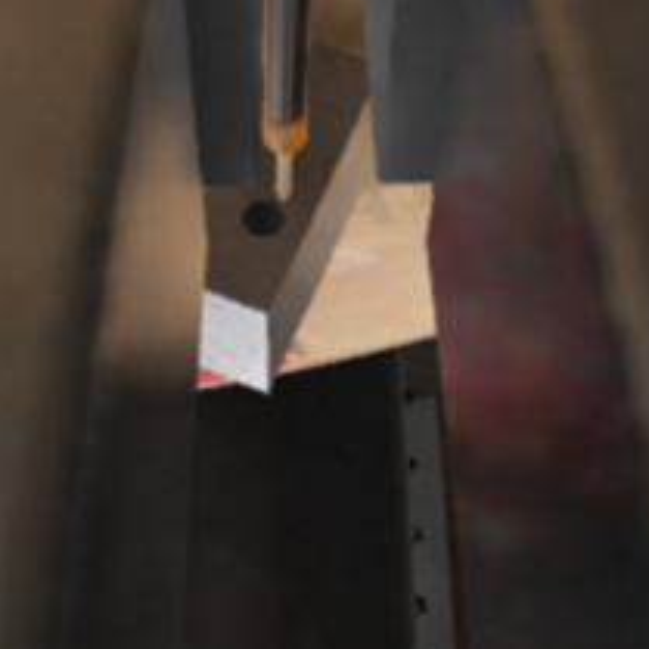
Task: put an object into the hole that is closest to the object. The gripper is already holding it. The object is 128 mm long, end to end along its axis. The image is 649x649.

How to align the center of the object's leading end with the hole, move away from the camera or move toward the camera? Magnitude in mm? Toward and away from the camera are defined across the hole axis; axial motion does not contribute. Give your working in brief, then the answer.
Leading end at (283, 198), hole at (263, 218)
Gap along the axis ≈ 1.7 mm
Pushed straight in, it lands at (283, 202)
Its miss has a component of 15.8 px away from the camera
Scale that way ≈ 5.29 px/mm
Offset = 15.8 / 5.29 = 3.0 mm
Answer: 3.0 mm toward

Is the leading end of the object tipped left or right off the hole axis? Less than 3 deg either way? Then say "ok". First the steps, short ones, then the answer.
Leading end at (283, 198)
50 mm back along its center line: (287, 24)
If it were straight, that would be at (287, 24)
The difference has a component of 0.1 px right
At about 8.12 px/mm, that's 0.1 / 8.12 = 0.0 mm
Its tail end leans asin(0.0 / 50) = 0° that way
Answer: ok

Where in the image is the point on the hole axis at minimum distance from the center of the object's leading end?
(263, 214)
